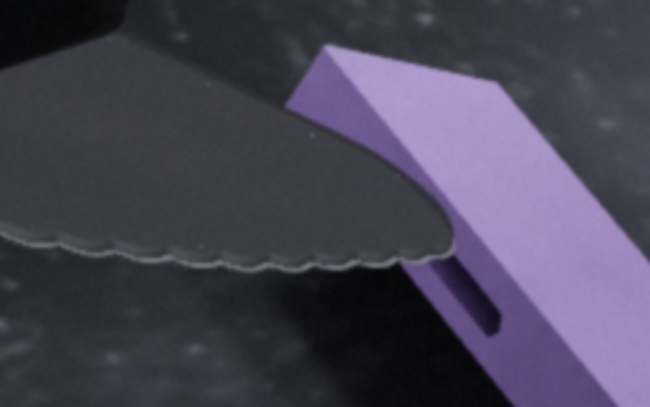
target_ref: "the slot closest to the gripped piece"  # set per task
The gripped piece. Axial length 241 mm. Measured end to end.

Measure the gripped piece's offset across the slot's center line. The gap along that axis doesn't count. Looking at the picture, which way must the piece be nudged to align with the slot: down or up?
Down

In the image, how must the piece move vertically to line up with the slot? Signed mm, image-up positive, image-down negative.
-6 mm

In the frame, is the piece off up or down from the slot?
up

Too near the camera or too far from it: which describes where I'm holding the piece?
Too near the camera.

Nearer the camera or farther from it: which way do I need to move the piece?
Farther from it.

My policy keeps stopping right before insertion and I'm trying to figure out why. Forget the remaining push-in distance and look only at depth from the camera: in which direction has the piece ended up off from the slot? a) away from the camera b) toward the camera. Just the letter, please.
b
